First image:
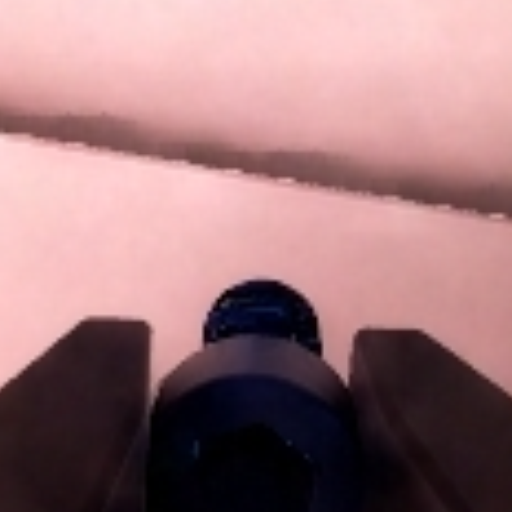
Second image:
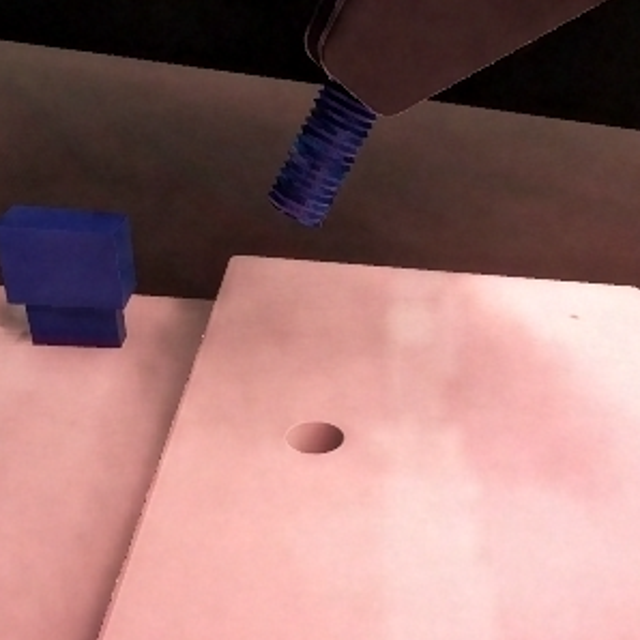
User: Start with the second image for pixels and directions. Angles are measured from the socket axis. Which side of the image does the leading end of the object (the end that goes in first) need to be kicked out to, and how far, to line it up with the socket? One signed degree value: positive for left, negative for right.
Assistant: -23°
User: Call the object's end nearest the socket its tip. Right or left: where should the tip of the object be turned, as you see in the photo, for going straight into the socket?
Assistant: right
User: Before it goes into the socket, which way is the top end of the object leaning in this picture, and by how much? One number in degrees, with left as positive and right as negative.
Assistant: -23°
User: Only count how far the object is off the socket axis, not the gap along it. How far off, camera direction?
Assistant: 5.4 mm too far from the camera.
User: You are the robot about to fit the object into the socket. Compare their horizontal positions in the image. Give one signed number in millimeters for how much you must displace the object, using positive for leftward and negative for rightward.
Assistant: -3.5 mm
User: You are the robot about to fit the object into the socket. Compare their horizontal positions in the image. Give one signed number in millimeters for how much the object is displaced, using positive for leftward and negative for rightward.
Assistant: +3.5 mm
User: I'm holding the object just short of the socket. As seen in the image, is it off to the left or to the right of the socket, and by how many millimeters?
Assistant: To the left, 3.5 mm
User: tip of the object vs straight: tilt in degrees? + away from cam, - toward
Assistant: -3°
